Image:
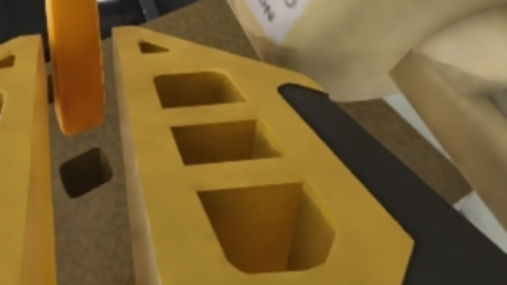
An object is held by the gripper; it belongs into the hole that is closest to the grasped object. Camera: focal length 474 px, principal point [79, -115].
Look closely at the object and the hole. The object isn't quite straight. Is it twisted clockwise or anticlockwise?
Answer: clockwise
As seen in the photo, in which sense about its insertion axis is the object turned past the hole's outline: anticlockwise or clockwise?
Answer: clockwise
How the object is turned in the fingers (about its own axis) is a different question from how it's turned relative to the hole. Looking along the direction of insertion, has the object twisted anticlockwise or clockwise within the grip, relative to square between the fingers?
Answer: anticlockwise
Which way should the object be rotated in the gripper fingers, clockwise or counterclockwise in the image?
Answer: Clockwise
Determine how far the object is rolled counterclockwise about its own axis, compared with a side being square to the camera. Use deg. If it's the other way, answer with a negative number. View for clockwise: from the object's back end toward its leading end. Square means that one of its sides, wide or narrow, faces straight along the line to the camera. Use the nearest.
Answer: 13
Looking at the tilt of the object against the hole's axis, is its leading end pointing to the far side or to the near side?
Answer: Near side
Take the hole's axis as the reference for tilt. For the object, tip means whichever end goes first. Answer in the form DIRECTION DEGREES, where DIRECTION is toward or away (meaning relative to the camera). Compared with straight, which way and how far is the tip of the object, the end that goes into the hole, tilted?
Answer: toward 3
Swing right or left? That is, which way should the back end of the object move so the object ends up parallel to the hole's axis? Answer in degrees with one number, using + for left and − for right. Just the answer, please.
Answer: 0
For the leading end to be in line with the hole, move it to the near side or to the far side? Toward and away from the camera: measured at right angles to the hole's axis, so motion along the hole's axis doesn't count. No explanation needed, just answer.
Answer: Far side
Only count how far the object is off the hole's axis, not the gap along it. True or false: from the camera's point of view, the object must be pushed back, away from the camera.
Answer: True
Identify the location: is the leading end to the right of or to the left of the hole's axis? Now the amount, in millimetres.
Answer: 0 mm
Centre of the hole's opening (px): [85, 171]
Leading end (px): [81, 120]
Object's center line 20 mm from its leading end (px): [75, 53]
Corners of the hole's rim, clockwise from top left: [55, 166], [100, 144], [116, 177], [69, 201]
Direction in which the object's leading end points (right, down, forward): [0.06, 0.86, 0.50]
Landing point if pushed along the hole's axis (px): [88, 198]
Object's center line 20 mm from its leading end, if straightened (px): [76, 58]
